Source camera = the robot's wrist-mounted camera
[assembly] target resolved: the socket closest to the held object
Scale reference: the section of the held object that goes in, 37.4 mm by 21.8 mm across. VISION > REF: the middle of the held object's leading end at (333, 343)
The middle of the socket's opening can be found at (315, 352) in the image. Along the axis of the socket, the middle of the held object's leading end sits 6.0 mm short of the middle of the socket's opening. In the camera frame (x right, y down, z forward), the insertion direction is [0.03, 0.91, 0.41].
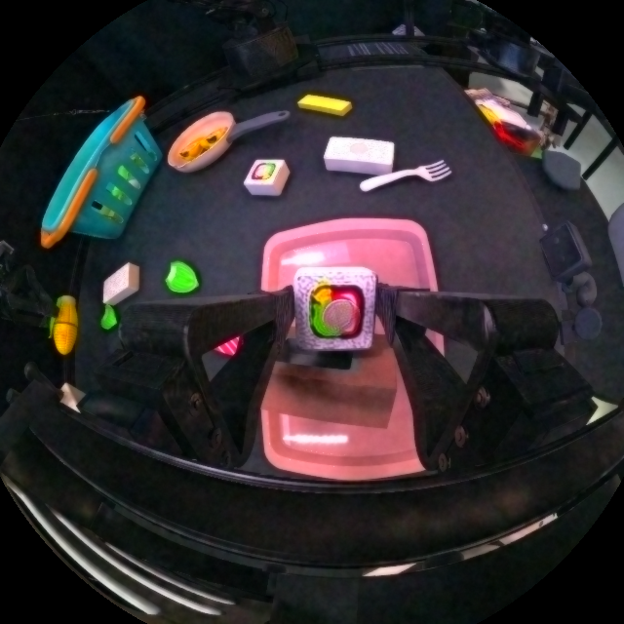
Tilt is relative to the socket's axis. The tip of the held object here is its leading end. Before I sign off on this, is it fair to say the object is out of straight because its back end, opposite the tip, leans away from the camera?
Yes
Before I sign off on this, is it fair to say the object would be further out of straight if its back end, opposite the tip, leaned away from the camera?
Yes
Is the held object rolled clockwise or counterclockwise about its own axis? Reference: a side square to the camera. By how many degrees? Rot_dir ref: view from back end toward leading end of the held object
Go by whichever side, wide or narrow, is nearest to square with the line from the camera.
6° counterclockwise
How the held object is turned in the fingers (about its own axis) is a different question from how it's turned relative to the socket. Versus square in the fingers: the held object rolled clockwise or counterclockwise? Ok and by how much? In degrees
6° counterclockwise
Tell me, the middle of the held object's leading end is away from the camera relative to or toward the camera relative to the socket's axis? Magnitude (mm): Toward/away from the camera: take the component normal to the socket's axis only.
0 mm
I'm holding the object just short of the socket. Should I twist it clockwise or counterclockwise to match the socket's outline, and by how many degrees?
Clockwise, 15 degrees.
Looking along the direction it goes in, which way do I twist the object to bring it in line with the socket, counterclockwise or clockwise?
Twist it 15° clockwise.
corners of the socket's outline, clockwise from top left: (287, 337), (354, 344), (349, 370), (272, 360)
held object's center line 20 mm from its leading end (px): (334, 305)
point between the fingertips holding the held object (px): (335, 293)
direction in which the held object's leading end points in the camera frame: [0.01, 0.96, 0.27]
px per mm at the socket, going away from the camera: 1.0
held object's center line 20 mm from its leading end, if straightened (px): (334, 307)
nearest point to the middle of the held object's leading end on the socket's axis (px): (315, 343)
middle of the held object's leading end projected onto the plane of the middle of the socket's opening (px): (333, 353)
